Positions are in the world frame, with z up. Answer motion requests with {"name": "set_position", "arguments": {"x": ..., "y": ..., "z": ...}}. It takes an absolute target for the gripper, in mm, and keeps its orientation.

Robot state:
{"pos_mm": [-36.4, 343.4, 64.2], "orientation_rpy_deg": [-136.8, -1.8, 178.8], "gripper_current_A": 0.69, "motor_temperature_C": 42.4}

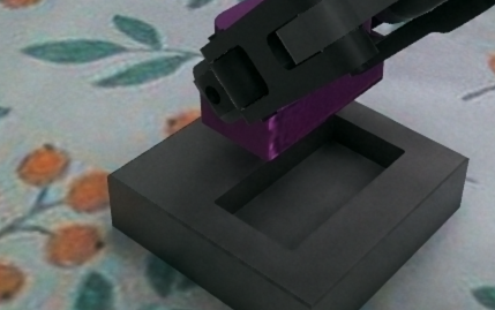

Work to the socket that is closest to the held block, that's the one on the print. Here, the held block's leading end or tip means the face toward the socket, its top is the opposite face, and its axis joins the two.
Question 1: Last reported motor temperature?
42.4 C
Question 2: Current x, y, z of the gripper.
[-36.4, 343.4, 64.2]
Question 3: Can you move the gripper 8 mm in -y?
{"name": "set_position", "arguments": {"x": -36.4, "y": 335.4, "z": 64.2}}
